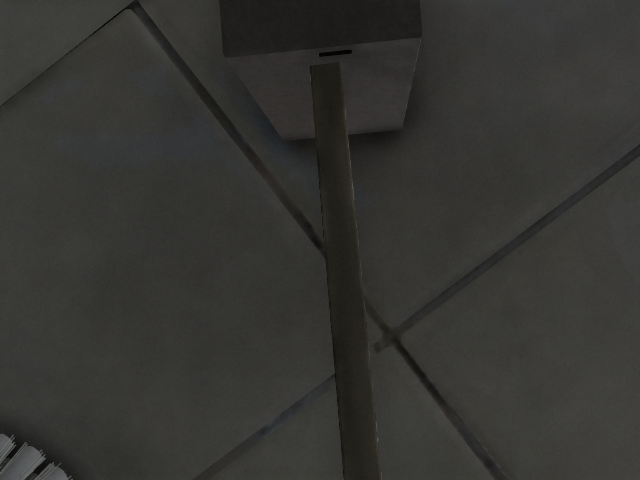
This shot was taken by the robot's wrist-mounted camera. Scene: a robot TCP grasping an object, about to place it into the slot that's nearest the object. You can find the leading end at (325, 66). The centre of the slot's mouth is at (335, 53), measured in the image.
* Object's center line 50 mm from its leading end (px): (355, 395)
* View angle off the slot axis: 71°
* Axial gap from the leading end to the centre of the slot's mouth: 3 mm
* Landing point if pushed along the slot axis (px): (323, 45)
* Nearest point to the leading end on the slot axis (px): (336, 73)
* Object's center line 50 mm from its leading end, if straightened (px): (351, 389)

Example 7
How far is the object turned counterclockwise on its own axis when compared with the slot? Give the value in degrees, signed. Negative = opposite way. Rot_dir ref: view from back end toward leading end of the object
0

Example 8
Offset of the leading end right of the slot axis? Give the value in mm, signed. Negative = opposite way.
-2

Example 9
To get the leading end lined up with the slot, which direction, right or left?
Right

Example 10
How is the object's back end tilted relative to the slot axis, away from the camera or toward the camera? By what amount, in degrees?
Toward, 14°

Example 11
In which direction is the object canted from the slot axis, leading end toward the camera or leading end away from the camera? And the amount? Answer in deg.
Away, 14°

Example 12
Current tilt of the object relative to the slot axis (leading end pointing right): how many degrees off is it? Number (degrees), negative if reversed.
-1

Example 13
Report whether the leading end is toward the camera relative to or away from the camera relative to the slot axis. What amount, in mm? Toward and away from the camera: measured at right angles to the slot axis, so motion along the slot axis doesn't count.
Toward, 4 mm

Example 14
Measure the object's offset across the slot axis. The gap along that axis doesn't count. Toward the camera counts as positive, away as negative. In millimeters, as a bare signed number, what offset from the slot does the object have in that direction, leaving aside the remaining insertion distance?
4
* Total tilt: 14°
